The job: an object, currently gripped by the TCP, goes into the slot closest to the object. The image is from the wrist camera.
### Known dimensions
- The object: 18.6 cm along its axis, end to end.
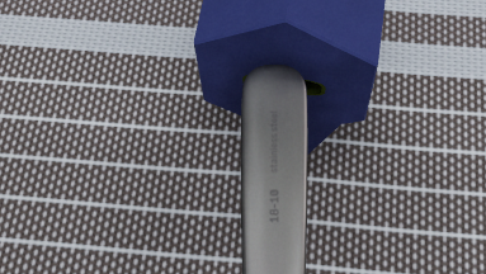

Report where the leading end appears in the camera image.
(274, 65)
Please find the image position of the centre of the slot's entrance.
(283, 85)
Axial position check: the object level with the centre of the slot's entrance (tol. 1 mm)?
Yes
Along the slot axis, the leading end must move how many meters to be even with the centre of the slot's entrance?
0.0002 m
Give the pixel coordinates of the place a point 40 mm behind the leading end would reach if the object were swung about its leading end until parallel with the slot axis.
(243, 243)
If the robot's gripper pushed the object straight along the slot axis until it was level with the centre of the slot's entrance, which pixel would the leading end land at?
(274, 64)
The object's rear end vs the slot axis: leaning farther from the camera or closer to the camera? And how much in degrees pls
Closer, 4°
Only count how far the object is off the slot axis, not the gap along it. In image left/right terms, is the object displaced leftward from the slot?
Yes
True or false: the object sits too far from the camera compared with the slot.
False
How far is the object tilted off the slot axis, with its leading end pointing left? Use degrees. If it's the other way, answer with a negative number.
8
